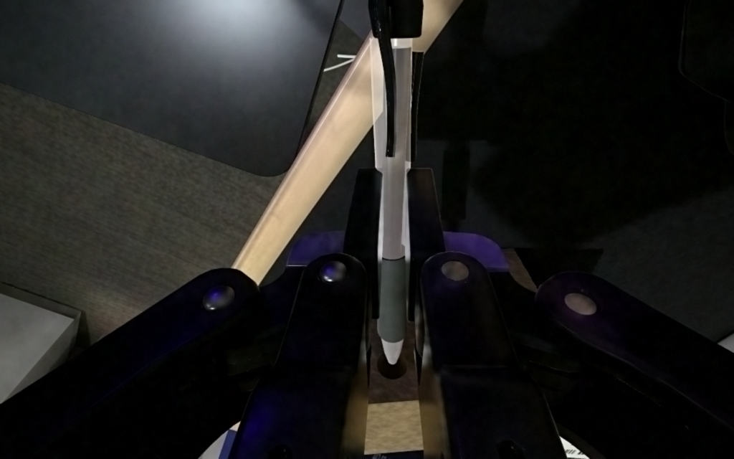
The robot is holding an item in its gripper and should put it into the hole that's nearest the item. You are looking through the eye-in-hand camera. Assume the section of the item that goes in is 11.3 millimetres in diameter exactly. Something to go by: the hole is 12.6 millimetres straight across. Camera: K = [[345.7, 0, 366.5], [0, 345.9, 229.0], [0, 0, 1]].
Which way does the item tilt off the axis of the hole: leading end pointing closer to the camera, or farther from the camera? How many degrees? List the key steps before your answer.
If it were straight, the item would be seen about 30° from end-on
It's seen about 37° from end-on
Its rear end leans 37 - 30 = 7° farther from the camera, so its leading end points closer to the camera
Final answer: 7 deg closer

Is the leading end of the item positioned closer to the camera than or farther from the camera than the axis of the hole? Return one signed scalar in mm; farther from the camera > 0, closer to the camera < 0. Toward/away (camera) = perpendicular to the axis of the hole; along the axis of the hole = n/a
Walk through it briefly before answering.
Leading end at x=392, y=360, hole at x=392, y=364
Gap along the axis ≈ 2.4 mm
Pushed straight in, it lands at x=392, y=363
Its miss has a component of 0.7 px farther from the camera
Scale that way ≈ 2.27 px/mm
Offset = 0.7 / 2.27 = 0.3 mm
Final answer: 0.3
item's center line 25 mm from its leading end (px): x=392, y=317
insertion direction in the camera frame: [0.04, 0.78, 0.63]
